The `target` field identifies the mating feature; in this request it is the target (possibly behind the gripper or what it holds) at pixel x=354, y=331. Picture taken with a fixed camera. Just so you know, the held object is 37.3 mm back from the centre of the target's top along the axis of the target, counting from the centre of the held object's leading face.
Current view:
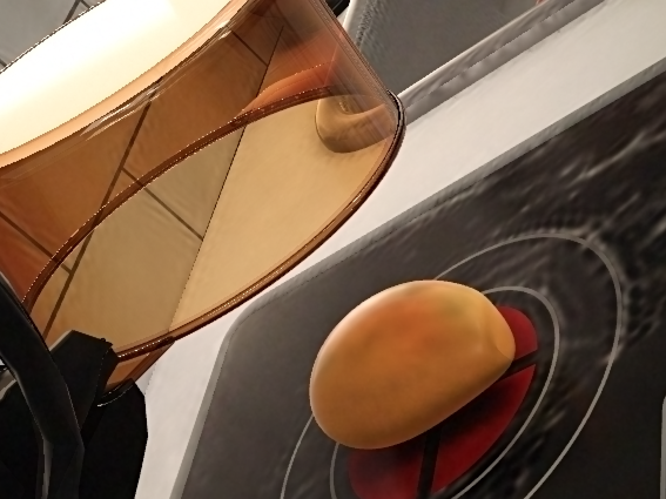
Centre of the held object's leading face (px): (208, 221)
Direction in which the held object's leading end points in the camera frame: [0.48, 0.76, 0.43]
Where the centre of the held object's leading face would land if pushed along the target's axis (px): (342, 340)
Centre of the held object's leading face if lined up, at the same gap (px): (221, 210)
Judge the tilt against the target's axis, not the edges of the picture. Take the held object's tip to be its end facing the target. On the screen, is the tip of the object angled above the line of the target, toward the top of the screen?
No
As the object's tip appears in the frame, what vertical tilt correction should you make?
Tip tilted up
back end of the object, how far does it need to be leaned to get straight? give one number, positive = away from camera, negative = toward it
+2°
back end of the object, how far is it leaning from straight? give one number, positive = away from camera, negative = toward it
-2°
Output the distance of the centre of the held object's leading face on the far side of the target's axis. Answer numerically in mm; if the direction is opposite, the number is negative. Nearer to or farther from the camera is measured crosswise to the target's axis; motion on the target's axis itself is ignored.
1.3
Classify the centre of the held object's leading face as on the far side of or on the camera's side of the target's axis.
Far side
